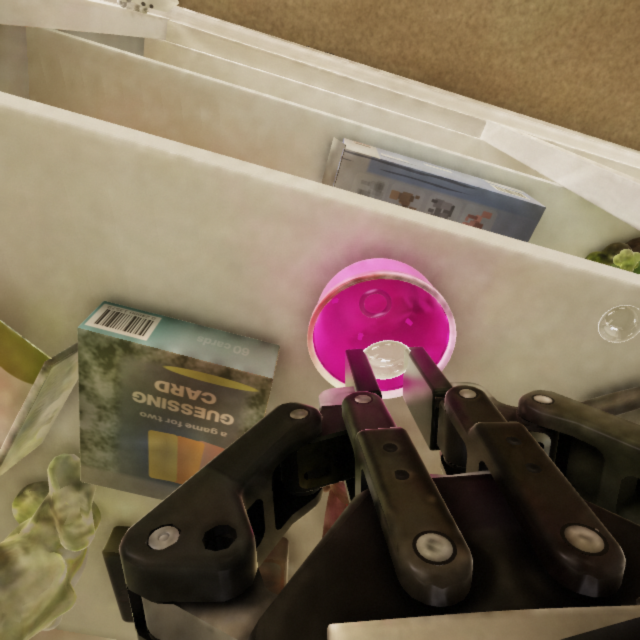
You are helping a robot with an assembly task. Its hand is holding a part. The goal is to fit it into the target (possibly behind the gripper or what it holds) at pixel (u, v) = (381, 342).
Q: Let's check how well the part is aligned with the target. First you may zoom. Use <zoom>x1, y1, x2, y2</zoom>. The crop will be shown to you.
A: <zoom>260, 190, 540, 470</zoom>
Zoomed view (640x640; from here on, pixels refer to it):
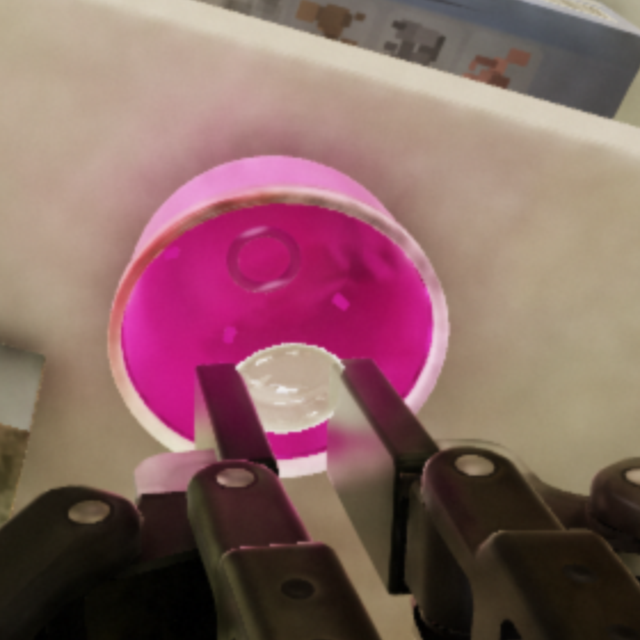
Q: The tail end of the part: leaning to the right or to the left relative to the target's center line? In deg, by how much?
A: right, 1.8 deg
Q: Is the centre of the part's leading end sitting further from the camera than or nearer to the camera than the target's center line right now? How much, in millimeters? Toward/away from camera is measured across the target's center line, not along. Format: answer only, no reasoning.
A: 0 mm
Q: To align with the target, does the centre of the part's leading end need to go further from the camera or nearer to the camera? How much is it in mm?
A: 0 mm
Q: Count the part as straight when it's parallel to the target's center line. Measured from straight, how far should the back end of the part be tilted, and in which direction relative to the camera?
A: 18.3°, toward the camera
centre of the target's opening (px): (276, 348)
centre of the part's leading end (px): (284, 373)
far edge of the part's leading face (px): (288, 406)
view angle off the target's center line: 33.3 deg
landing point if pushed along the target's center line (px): (280, 347)
